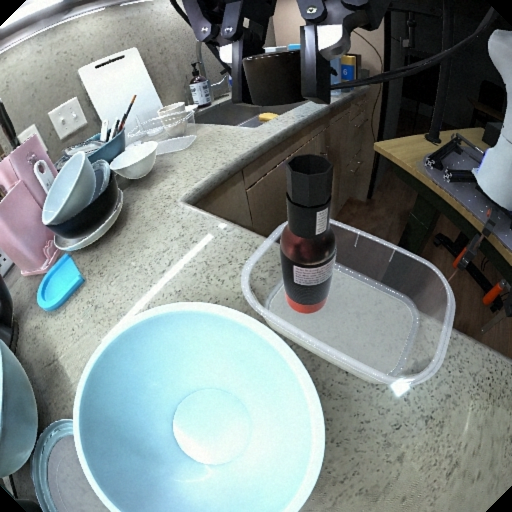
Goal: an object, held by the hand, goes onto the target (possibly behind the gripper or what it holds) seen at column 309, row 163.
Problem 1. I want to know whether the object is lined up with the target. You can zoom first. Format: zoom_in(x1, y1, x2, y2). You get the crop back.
zoom_in(190, 10, 410, 230)
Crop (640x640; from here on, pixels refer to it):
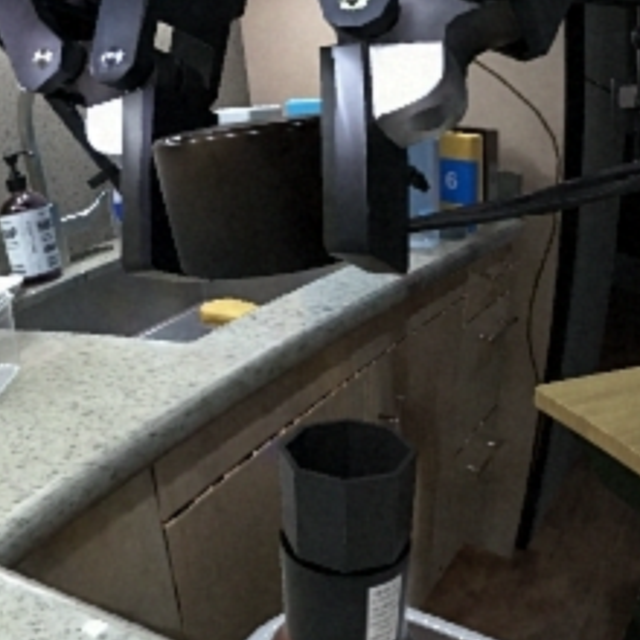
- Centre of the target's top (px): (347, 447)
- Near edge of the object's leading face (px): (272, 277)
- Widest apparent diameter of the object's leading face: 188 px
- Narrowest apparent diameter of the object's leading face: 39 px
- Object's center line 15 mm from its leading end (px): (260, 178)
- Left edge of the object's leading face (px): (183, 269)
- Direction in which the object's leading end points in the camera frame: [0.22, 0.63, 0.75]
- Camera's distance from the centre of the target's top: 14.6 cm
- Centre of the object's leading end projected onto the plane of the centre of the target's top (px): (289, 443)
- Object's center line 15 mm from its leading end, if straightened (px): (267, 177)
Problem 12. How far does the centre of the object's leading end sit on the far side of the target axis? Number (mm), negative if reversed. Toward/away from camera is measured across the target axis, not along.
2
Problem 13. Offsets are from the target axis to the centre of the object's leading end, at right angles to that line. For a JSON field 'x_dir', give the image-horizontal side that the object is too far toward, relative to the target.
left
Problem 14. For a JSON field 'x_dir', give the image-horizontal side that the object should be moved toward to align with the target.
right
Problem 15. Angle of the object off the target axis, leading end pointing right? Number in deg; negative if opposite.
5
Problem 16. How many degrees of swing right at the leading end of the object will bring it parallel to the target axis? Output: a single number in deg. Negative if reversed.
-5
